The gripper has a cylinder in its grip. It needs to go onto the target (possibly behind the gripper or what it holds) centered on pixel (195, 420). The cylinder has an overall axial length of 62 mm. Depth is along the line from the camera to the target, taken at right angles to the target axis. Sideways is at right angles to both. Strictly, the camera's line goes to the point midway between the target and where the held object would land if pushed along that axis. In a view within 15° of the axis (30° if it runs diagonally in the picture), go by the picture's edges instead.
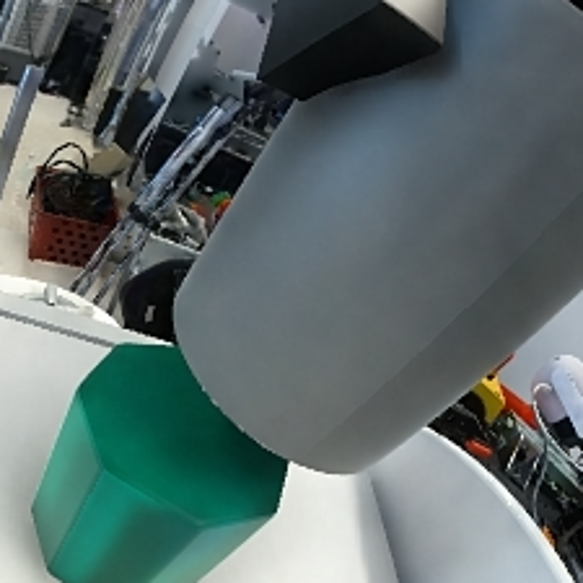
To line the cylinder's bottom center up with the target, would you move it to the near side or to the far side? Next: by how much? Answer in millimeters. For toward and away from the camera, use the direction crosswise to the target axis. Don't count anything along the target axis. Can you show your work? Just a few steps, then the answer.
Bottom at (289,362), target at (195,420)
Gap along the axis ≈ 15.2 mm
Pushed straight on, it lands at (243,420)
Its miss has a component of 29.1 px to the far side
Scale that way ≈ 3.57 px/mm
Offset = 29.1 / 3.57 = 8.2 mm
=> 8.2 mm to the near side
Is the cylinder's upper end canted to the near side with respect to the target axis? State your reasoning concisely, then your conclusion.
If it were straight, the cylinder would be seen about 61° from end-on
It's seen about 58° from end-on
Its upper end leans 61 - 58 = 3° to the near side, so its bottom points to the far side
=> yes
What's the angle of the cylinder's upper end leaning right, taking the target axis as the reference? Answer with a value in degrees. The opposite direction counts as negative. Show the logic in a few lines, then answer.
Bottom at (289,362)
50 mm back along its center line: (500,118)
If it were straight, that would be at (482,106)
The difference has a component of 20.7 px right
At about 7.95 px/mm, that's 20.7 / 7.95 = 2.6 mm
Its upper end leans asin(2.6 / 50) = 3° that way, so its bottom points left
=> 3
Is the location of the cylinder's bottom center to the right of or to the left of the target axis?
right
